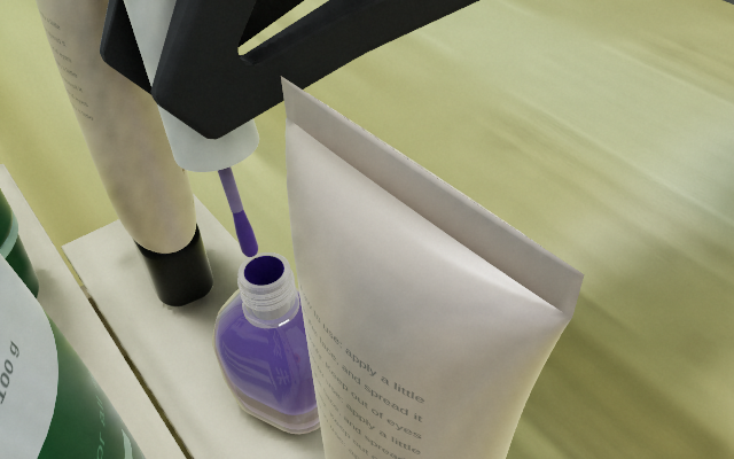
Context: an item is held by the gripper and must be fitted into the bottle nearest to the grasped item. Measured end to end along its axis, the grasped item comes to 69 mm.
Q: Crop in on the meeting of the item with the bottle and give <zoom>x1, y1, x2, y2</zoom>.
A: <zoom>160, 110, 370, 320</zoom>
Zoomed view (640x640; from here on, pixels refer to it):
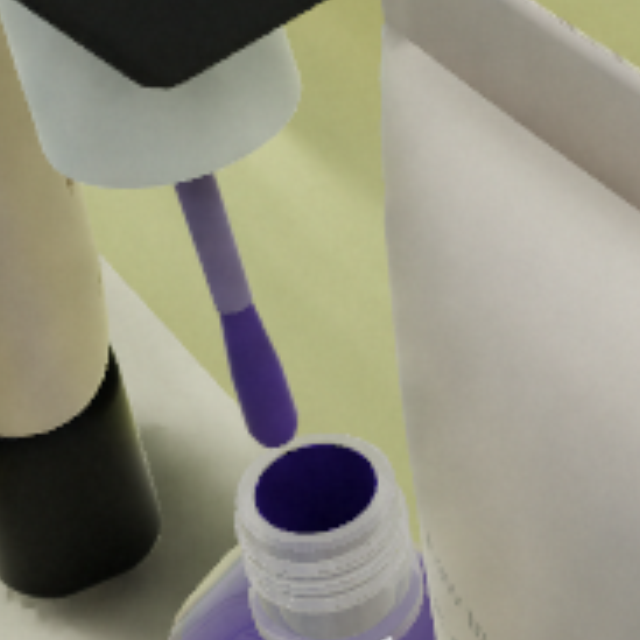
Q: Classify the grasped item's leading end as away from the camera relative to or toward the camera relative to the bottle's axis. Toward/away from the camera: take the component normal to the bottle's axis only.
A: away
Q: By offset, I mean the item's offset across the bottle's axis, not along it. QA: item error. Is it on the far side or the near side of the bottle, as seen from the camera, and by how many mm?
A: Far side, 2.1 mm
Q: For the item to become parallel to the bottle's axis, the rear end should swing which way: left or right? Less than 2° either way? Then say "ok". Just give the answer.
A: right
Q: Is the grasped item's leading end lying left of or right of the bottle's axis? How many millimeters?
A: left, 1.9 mm
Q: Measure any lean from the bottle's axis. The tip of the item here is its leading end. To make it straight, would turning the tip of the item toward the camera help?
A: No
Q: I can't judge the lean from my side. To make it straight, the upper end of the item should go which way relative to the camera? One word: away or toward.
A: toward
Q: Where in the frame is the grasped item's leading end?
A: (277, 436)
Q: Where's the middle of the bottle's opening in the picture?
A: (315, 487)
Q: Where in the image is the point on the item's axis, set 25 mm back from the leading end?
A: (185, 152)
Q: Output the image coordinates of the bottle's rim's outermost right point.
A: (374, 473)
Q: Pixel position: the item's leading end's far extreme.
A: (274, 420)
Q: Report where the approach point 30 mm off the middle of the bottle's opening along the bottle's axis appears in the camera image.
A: (250, 175)
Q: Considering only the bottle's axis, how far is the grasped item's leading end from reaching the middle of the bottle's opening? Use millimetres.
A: 4.0 mm
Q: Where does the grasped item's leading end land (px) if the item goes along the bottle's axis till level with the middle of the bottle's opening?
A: (285, 473)
